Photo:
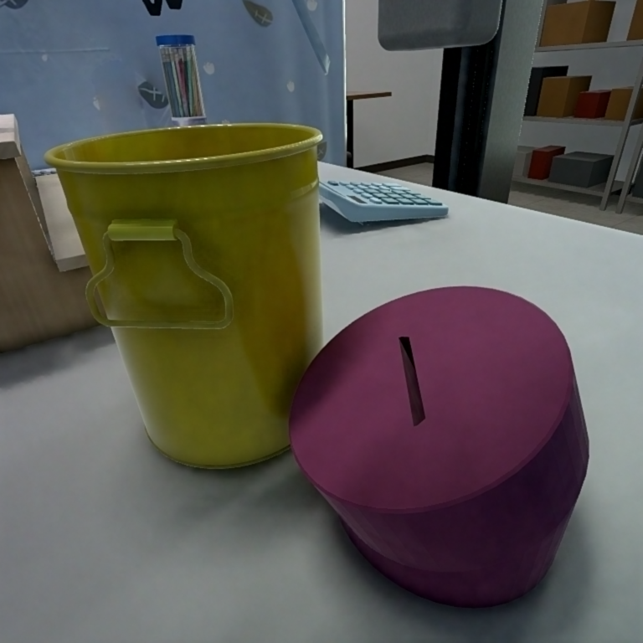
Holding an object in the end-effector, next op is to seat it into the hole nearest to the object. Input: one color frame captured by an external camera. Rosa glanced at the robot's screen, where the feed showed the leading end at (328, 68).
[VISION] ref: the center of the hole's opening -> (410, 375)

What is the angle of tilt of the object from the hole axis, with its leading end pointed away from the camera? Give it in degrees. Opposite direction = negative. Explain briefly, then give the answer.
If it were straight, the object would be seen about 85° from end-on
It's seen about 86° from end-on
Its tail end leans 86 - 85 = 1° away from the camera, so its leading end points towards the camera
Answer: -1
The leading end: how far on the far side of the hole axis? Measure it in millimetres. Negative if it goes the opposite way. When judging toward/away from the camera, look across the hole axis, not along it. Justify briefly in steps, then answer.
Leading end at (328, 68), hole at (410, 375)
Gap along the axis ≈ 87.8 mm
Pushed straight in, it lands at (454, 364)
Its miss has a component of 7.1 px towards the camera
Scale that way ≈ 2.26 px/mm
Offset = 7.1 / 2.26 = 3.1 mm
Answer: -3.1
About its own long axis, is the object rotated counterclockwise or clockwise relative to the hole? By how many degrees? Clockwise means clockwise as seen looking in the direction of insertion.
counterclockwise, 4°
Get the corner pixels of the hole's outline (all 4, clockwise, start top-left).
(398, 337), (408, 334), (426, 422), (413, 426)
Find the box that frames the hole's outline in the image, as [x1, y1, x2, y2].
[398, 334, 426, 426]
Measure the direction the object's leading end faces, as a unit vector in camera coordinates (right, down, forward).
[0.45, 0.74, 0.50]
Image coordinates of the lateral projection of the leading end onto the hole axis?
(270, 100)
